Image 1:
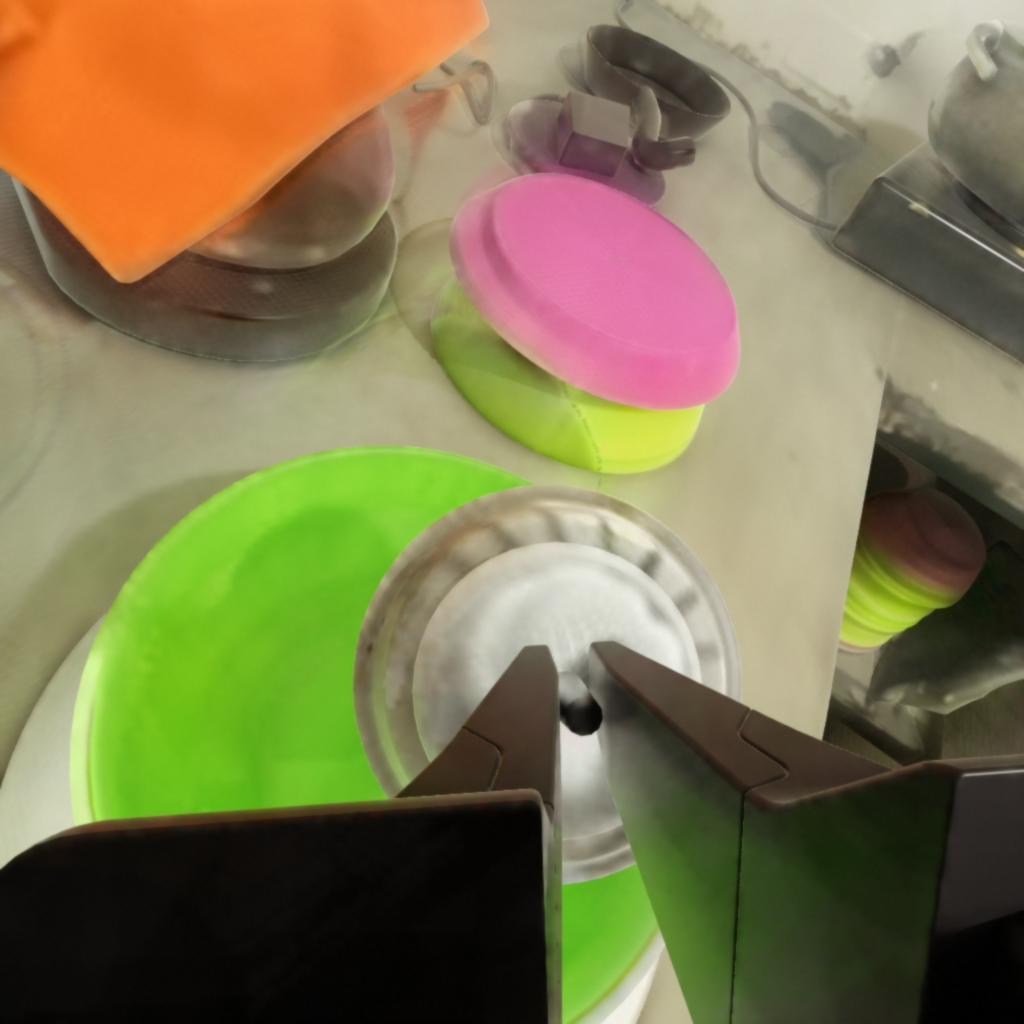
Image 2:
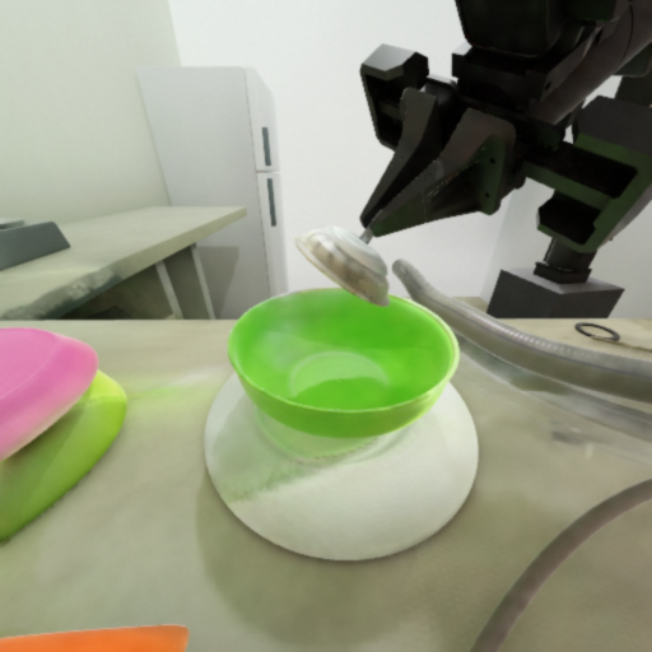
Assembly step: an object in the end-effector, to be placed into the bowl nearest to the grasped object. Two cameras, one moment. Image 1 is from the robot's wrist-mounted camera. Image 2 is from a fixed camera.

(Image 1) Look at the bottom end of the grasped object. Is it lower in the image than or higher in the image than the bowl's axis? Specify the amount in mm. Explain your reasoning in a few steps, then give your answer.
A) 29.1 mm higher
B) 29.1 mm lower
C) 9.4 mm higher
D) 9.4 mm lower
Lower end at (549, 676), bowl at (436, 687)
Gap along the axis ≈ 38.1 mm
Pushed straight in, it lands at (491, 730)
Its miss has a component of 36.2 px toward the bottom of the picture
Scale that way ≈ 3.84 px/mm
Offset = 36.2 / 3.84 = 9.4 mm
=> D

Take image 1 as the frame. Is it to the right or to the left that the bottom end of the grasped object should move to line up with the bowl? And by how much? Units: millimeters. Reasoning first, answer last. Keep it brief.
Lower end at (549, 676), bowl at (436, 687)
Gap along the axis ≈ 38.1 mm
Pushed straight in, it lands at (491, 730)
Its miss has a component of 56.3 px to the right
Scale that way ≈ 3.76 px/mm
Offset = 56.3 / 3.76 = 15.0 mm
=> Left, 15.0 mm

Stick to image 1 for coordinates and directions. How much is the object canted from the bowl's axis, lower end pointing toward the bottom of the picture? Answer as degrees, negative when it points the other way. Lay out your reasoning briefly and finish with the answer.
Lower end at (549, 676)
30 mm back along its center line: (568, 698)
If it were straight, that would be at (616, 615)
The difference has a component of 79.4 px toward the bottom of the picture
At about 5.45 px/mm, that's 79.4 / 5.45 = 14.6 mm
Its top leans asin(14.6 / 30) = 29° that way, so its lower end points toward the top of the picture
=> -29

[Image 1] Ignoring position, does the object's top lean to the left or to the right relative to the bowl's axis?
Left
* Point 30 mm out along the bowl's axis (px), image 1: (472, 640)
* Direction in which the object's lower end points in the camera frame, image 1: [-0.05, 0.12, 0.99]
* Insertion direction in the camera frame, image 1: [-0.35, 0.55, 0.76]
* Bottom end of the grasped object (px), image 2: (343, 270)
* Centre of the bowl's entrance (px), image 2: (341, 328)
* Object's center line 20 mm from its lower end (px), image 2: (359, 246)
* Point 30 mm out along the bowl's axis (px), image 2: (342, 290)
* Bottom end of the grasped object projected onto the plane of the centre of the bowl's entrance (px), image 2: (341, 316)

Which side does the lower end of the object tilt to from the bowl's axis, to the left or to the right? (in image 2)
Left

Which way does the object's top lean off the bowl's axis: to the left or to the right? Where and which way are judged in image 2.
Right
